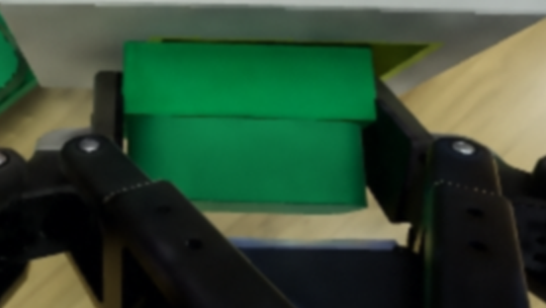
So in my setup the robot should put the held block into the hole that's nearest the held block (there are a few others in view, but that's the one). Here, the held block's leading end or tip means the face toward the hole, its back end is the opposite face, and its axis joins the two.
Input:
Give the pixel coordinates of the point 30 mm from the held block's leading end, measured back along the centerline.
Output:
(240,172)

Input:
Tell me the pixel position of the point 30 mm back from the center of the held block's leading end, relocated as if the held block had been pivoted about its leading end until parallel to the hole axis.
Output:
(239,173)

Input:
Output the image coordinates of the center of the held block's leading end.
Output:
(236,63)

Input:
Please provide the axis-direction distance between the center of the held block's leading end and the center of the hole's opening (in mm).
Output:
1 mm

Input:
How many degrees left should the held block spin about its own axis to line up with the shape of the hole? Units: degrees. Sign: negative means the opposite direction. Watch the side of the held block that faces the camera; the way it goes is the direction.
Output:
0

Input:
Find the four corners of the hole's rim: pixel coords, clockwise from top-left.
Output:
(161,38), (431,44), (374,80), (154,76)

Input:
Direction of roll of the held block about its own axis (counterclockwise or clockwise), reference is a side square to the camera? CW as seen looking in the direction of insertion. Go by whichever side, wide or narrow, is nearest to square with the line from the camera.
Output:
clockwise

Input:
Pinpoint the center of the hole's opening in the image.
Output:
(278,61)

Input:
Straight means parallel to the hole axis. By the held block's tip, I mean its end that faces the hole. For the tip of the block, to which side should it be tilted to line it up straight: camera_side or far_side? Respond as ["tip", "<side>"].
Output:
["tip", "camera_side"]

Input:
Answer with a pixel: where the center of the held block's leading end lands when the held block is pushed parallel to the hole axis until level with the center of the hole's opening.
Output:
(236,60)

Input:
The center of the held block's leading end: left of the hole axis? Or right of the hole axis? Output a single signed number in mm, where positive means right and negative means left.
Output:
-11

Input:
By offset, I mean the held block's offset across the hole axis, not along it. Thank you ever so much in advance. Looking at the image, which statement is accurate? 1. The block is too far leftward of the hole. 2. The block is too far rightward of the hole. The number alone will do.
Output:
1

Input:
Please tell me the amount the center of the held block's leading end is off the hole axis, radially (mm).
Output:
12 mm
